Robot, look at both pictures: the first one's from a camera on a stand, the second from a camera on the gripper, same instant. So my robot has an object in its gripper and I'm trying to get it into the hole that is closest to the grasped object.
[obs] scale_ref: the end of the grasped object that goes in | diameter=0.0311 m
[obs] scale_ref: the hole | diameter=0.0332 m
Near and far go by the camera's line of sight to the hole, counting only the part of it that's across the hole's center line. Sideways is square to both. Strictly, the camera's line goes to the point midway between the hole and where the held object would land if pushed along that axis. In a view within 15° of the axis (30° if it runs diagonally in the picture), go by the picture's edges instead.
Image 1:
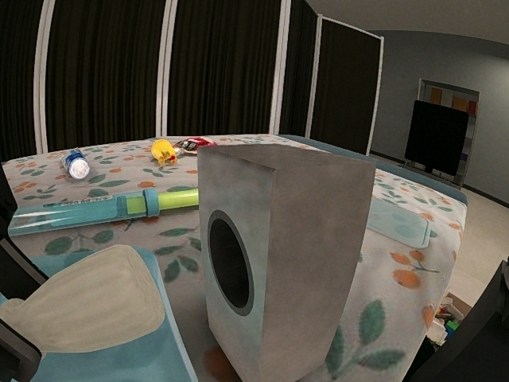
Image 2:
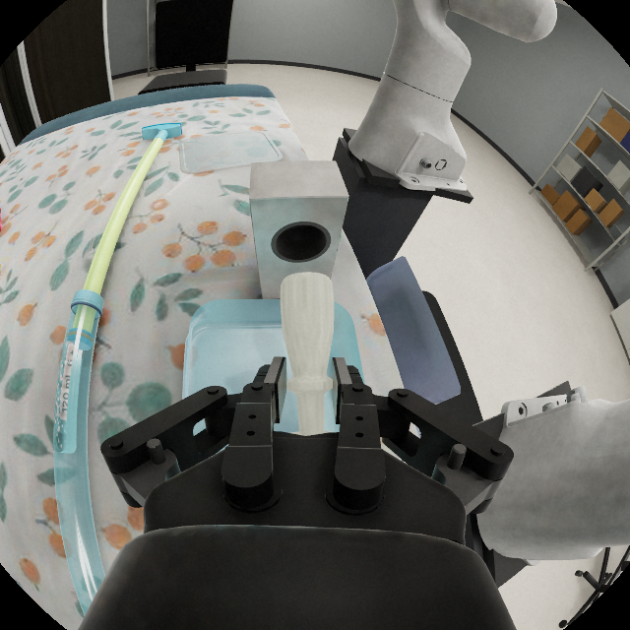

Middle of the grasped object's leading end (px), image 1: [146, 282]
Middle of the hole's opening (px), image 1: [226, 264]
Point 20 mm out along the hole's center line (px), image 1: [171, 276]
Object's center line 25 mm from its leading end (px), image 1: [86, 307]
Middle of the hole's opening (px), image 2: [301, 243]
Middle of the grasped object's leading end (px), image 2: [306, 279]
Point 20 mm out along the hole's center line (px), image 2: [304, 267]
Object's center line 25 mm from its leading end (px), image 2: [307, 320]
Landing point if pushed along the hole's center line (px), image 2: [301, 243]
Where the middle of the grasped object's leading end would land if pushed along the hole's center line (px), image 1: [226, 265]
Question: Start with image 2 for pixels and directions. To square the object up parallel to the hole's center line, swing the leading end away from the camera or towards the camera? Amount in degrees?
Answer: 17 deg away
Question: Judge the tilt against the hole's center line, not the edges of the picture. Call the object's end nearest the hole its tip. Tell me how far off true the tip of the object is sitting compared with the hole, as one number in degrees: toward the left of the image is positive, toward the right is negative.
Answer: -6°
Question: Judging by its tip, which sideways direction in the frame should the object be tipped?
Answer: Left
